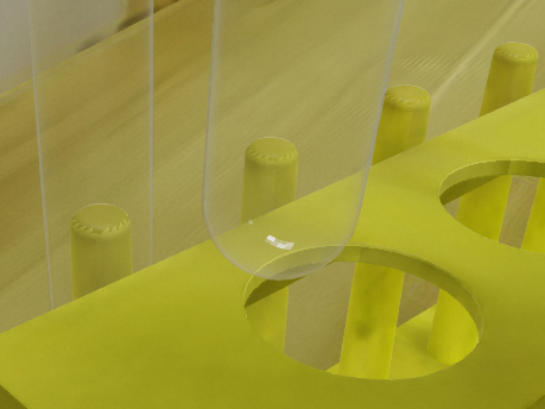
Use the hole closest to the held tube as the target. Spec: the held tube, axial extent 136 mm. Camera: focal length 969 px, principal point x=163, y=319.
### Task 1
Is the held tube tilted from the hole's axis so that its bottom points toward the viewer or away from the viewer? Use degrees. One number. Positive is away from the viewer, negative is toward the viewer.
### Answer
9
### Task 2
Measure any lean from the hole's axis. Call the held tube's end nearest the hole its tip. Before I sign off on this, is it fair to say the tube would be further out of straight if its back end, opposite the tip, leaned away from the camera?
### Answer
No
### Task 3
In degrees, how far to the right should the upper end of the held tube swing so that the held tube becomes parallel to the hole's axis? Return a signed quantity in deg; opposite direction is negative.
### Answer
-3
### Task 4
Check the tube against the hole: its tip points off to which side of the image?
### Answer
Left
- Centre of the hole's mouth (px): x=361, y=305
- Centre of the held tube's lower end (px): x=272, y=261
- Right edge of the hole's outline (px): x=483, y=317
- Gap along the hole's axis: 4.6 mm
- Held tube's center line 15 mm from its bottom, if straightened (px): x=282, y=113
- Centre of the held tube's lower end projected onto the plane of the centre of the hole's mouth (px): x=269, y=301
